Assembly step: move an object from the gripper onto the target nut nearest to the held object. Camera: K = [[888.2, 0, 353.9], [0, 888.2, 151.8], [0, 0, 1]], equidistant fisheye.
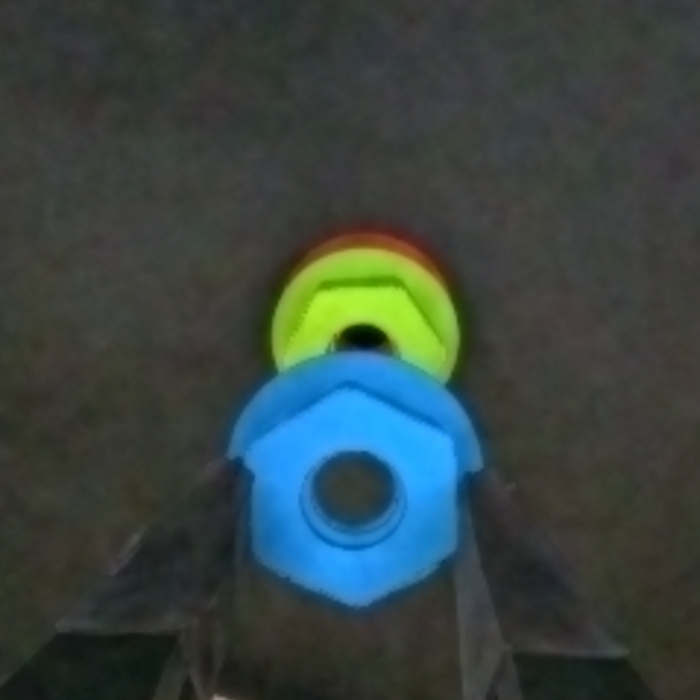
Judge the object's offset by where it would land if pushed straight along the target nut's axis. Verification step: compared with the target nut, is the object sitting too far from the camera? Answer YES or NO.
YES
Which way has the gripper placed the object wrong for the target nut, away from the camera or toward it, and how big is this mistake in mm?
Away from the camera, 6.0 mm.
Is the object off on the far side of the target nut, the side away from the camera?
Yes
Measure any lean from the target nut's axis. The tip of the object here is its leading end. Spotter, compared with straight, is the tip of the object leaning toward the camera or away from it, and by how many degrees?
Away from the camera, 11.1°
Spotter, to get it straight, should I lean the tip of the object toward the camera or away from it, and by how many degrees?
Toward the camera, 11.1°
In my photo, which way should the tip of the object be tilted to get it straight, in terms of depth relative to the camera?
Toward the camera
